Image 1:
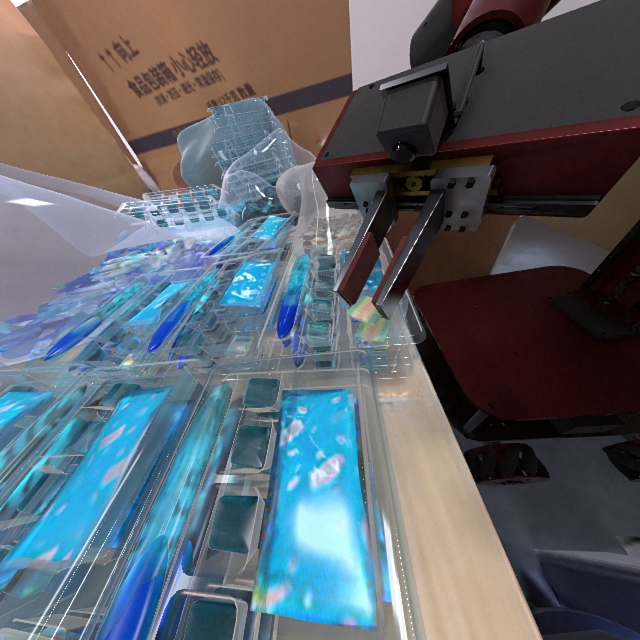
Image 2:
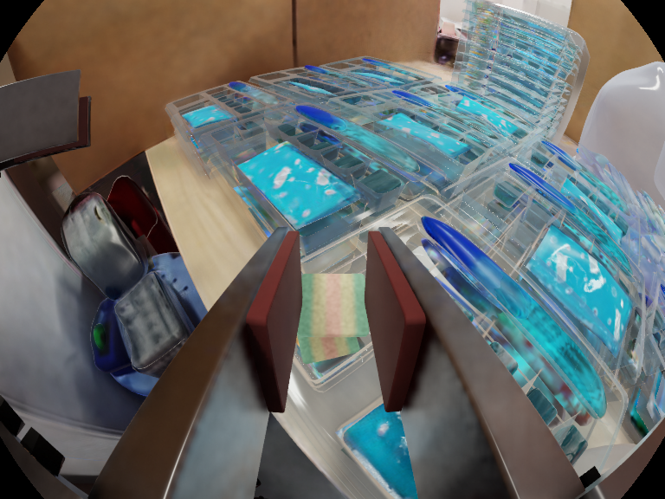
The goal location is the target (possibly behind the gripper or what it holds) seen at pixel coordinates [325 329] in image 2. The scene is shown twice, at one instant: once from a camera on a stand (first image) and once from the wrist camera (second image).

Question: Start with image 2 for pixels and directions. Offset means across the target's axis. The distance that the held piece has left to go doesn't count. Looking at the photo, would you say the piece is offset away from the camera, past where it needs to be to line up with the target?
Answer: Yes
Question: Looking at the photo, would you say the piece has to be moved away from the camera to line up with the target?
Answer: No
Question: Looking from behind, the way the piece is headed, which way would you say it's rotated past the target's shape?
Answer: Clockwise.
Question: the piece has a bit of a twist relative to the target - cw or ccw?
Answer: cw
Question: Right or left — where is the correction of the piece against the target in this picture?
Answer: Left
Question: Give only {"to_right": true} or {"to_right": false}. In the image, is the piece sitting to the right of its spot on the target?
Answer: {"to_right": true}
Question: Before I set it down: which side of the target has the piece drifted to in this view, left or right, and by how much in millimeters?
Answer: Right, 3 millimeters
